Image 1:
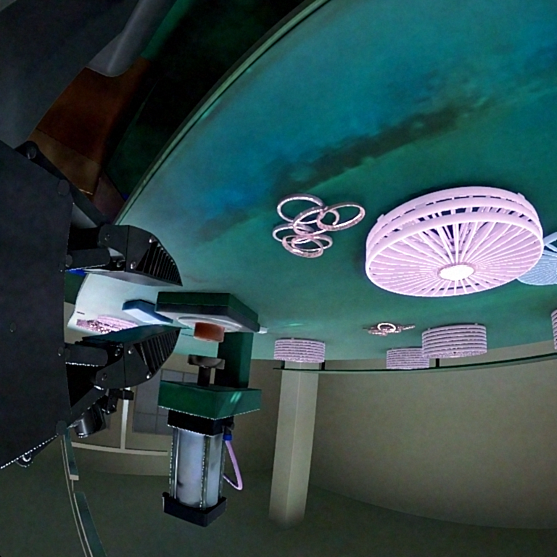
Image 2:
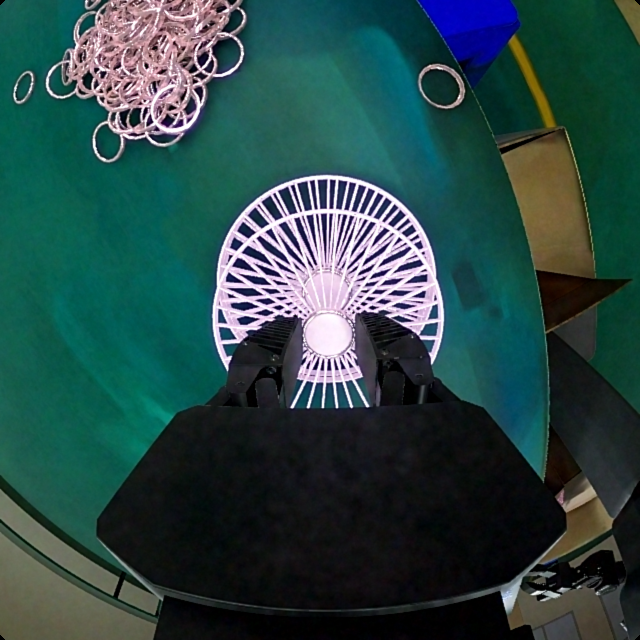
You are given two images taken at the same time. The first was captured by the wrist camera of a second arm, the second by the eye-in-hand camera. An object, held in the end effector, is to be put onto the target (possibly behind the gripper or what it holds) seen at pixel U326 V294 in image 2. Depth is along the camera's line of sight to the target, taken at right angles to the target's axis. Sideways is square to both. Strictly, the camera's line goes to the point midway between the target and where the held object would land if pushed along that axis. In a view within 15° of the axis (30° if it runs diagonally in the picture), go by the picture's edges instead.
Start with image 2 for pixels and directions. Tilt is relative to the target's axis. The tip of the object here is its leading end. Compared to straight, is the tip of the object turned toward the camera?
No

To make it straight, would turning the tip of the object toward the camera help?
Yes

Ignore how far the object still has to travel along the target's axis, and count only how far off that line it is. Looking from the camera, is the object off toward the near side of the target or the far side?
Far side

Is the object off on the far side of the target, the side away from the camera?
Yes
